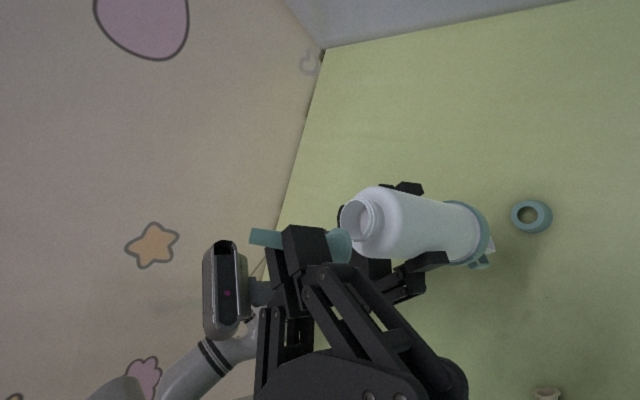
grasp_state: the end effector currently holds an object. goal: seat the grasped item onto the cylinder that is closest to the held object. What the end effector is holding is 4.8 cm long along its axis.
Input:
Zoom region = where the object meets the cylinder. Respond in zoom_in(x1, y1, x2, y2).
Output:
zoom_in(220, 170, 410, 360)
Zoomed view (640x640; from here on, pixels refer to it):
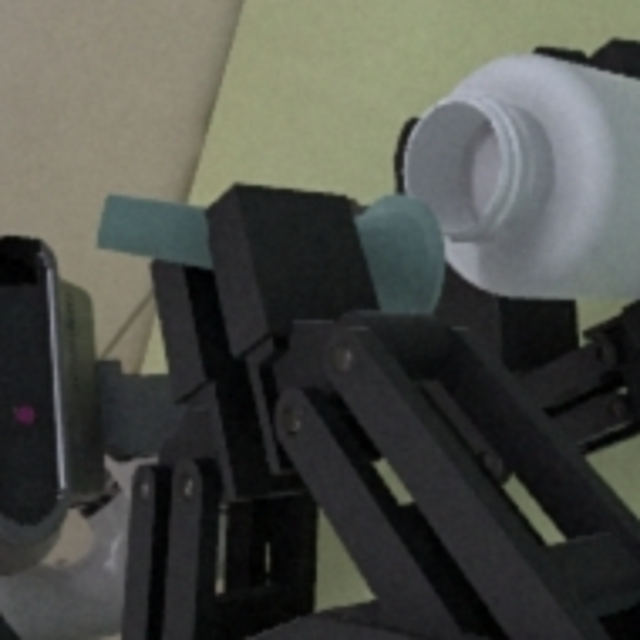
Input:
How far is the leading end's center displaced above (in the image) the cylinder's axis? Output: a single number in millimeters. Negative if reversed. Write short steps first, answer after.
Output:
Leading end at (394, 267), cylinder at (450, 165)
Gap along the axis ≈ 17.0 mm
Pushed straight on, it lands at (472, 272)
Its miss has a component of 104.6 px toward the bottom of the picture
Scale that way ≈ 6.24 px/mm
Offset = 104.6 / 6.24 = 16.8 mm
Answer: -16.8
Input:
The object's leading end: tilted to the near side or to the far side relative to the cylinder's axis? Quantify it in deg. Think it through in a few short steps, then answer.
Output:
Leading end at (394, 267)
30 mm back along its center line: (219, 239)
If it were straight, that would be at (224, 257)
The difference has a component of 8.1 px to the far side
At about 4.38 px/mm, that's 8.1 / 4.38 = 1.8 mm
Its back end leans asin(1.8 / 30) = 3° that way, so its leading end points to the near side
Answer: 3 degrees to the near side
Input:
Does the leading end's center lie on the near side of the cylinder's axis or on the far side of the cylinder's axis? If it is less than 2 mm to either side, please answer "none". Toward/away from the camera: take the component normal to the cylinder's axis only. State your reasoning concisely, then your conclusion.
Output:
Leading end at (394, 267), cylinder at (450, 165)
Gap along the axis ≈ 17.0 mm
Pushed straight on, it lands at (472, 272)
Its miss has a component of 31.8 px to the near side
Scale that way ≈ 4.6 px/mm
Offset = 31.8 / 4.6 = 6.9 mm
Answer: Near side
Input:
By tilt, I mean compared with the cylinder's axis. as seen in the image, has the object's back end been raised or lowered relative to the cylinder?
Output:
it's been raised.
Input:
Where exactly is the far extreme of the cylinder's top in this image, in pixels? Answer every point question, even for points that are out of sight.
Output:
(400, 162)
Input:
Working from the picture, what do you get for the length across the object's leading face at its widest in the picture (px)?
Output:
149
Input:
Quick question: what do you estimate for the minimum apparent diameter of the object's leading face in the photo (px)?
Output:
96
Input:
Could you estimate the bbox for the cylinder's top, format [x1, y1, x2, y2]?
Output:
[400, 94, 506, 237]
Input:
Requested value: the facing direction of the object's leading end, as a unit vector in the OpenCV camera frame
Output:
[0.79, 0.22, 0.58]
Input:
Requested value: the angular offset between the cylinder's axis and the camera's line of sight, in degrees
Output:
44
